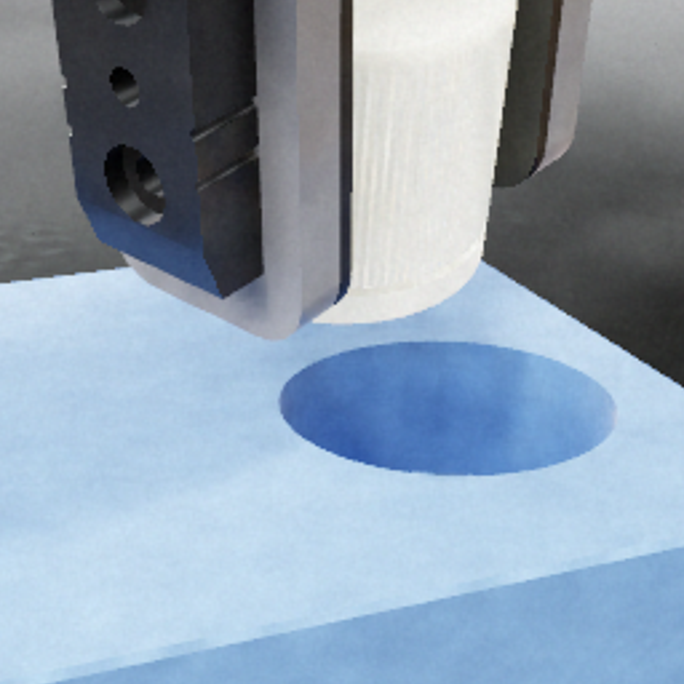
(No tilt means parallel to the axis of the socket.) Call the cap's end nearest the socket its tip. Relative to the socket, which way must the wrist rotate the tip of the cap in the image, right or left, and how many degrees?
Right, 3 degrees

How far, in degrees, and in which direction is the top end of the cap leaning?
3° to the right

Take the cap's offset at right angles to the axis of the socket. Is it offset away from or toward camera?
Away

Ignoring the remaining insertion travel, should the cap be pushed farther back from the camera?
No.

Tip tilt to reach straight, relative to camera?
15° toward the camera.

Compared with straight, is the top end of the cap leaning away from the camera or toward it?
Toward

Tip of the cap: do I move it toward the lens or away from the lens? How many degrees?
Toward the lens, 15°

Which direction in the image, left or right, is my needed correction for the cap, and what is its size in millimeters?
Right, 11.7 mm

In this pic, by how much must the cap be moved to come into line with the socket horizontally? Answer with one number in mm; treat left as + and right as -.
-11.7 mm

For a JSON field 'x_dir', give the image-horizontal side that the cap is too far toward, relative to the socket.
left
